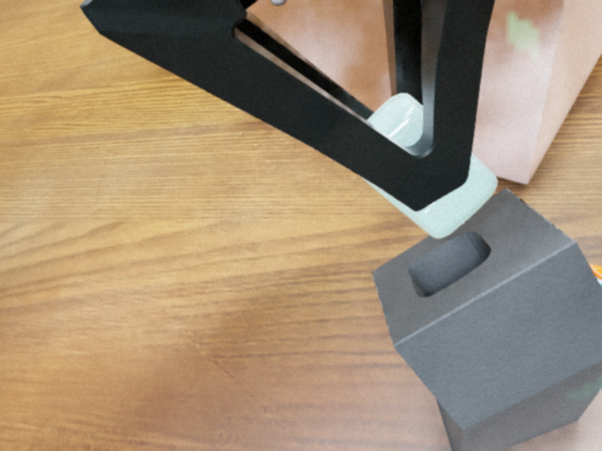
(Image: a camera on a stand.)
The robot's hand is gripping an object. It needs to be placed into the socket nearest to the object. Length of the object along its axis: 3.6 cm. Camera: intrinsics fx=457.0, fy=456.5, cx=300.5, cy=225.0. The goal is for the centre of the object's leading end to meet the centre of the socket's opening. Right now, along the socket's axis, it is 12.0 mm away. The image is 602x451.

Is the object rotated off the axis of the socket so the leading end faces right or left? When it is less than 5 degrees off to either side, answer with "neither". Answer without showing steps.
right
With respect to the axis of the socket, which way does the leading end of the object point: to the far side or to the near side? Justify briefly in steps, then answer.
If it were straight, the object would be seen about 62° from end-on
It's seen about 50° from end-on
Its tail end leans 62 - 50 = 12° to the near side, so its leading end points to the far side
So: far side
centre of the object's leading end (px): (462,204)
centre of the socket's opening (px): (447,262)
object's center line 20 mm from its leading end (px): (416,162)
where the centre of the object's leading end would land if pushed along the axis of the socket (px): (482,235)
